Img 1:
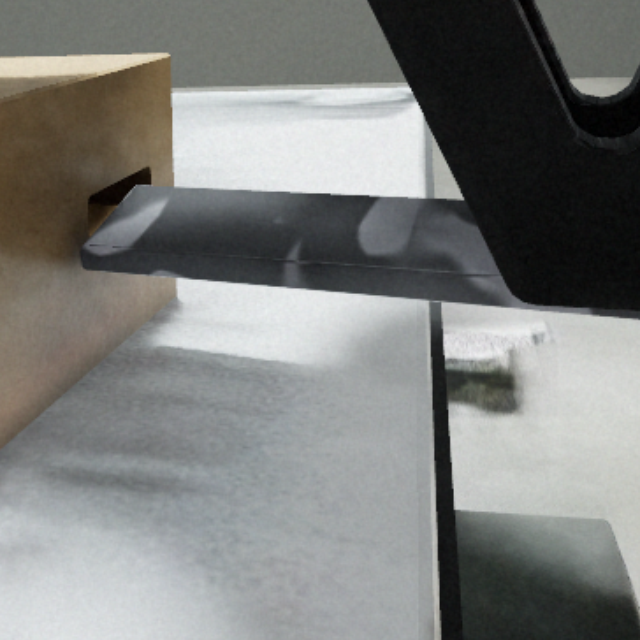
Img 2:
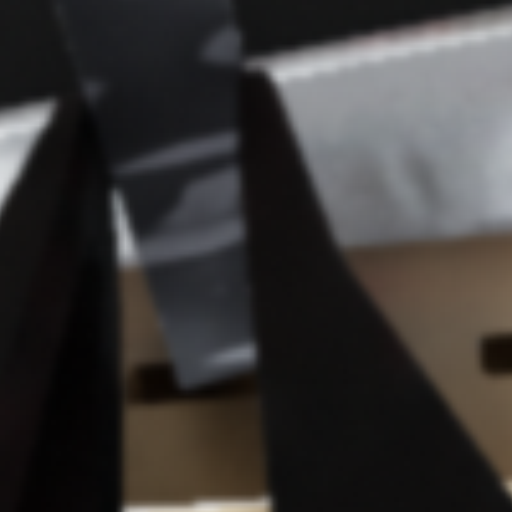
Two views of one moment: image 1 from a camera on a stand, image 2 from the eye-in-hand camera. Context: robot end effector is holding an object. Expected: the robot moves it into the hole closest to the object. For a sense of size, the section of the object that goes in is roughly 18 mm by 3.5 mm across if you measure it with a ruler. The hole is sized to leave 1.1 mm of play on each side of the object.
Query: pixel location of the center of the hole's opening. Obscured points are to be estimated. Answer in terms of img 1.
(121, 202)
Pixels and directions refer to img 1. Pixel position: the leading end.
(109, 225)
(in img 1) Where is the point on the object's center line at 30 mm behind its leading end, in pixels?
(372, 242)
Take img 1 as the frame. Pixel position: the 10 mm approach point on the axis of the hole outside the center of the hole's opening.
(198, 206)
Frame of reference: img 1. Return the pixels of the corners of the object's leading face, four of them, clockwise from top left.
(134, 182), (137, 207), (82, 272), (78, 245)
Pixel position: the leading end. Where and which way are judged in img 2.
(242, 362)
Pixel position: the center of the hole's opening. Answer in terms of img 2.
(200, 379)
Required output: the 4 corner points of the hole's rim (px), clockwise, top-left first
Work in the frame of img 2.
(127, 365), (273, 353), (275, 394), (126, 406)
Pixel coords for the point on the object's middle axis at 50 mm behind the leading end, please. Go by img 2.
(178, 128)
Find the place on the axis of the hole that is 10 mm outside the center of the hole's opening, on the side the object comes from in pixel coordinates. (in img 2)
(188, 339)
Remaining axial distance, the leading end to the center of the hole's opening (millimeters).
0.8 mm
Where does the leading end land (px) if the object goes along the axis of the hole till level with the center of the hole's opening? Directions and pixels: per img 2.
(243, 365)
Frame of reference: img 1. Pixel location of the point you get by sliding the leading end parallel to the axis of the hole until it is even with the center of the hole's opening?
(103, 224)
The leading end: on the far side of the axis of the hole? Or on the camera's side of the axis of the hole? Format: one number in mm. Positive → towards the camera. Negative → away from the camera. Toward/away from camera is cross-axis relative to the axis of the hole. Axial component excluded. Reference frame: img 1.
5.4
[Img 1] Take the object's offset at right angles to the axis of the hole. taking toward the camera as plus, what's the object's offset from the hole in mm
+5.4 mm
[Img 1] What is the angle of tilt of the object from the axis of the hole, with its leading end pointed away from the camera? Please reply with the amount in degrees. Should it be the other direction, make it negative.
-1
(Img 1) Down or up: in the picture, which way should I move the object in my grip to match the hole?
up
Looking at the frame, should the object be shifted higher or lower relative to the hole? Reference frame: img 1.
Higher
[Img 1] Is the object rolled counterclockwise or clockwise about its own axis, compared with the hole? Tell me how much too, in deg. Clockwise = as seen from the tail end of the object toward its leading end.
counterclockwise, 11 deg
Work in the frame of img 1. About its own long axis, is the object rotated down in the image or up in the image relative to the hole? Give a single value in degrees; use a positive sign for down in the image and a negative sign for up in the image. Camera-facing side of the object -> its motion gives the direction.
11
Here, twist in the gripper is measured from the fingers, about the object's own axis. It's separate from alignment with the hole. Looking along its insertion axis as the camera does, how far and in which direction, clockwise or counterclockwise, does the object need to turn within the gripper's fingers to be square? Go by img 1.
It needs to turn 11° clockwise in the fingers.
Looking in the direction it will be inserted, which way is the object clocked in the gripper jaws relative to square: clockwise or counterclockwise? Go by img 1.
Counterclockwise
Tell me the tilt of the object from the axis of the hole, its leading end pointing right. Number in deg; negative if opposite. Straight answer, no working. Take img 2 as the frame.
1
